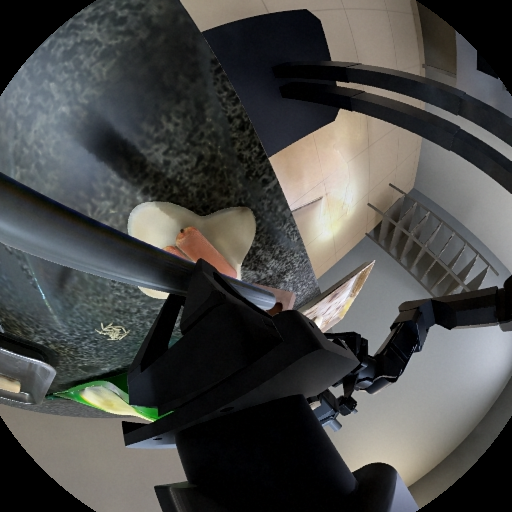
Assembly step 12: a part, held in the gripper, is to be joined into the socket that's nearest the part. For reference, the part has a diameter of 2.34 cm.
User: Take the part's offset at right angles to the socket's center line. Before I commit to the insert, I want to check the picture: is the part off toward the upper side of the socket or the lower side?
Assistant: It's off toward the lower side in the picture.

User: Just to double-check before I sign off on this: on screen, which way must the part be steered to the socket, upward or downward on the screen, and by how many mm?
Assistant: Upward, 3.0 mm

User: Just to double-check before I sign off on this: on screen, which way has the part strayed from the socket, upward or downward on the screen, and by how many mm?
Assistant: Downward, 3.0 mm

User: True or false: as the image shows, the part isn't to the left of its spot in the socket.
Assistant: True

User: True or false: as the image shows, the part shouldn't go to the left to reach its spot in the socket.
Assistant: False

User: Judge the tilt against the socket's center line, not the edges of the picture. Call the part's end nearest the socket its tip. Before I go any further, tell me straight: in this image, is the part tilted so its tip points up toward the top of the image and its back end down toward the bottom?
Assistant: Yes

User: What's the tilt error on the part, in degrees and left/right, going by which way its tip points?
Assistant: 5° right

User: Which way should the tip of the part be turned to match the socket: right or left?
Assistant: Left

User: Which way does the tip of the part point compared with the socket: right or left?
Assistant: Right
